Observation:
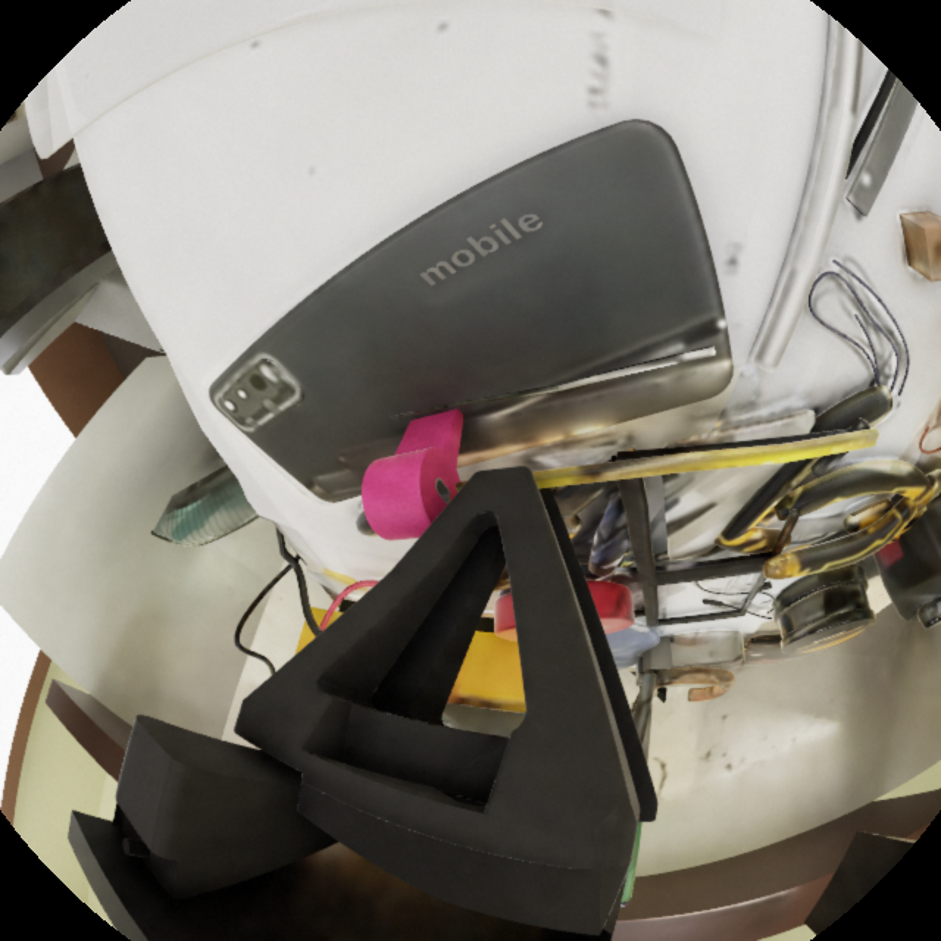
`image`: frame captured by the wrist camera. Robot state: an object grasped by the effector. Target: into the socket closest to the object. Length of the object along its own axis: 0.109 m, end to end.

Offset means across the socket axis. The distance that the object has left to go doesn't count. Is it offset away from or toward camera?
Away
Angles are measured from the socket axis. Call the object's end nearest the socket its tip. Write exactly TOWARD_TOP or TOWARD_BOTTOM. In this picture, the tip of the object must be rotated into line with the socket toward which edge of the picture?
TOWARD_BOTTOM
